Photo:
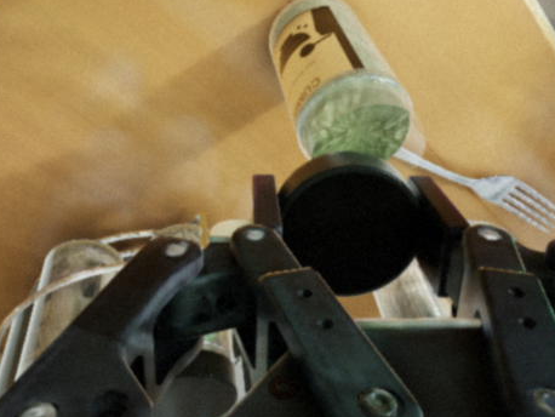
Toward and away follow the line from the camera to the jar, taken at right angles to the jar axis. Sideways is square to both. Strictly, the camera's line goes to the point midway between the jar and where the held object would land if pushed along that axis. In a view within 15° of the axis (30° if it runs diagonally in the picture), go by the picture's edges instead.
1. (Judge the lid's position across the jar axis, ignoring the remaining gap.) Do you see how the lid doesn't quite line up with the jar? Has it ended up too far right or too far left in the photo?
It's ended up too far left.
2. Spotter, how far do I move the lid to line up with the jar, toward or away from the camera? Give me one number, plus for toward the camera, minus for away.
+5.0 mm
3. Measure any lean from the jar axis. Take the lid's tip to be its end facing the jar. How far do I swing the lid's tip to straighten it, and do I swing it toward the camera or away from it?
18.2°, toward the camera
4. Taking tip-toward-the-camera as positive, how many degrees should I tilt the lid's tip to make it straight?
18.2 degrees
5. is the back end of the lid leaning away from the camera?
no
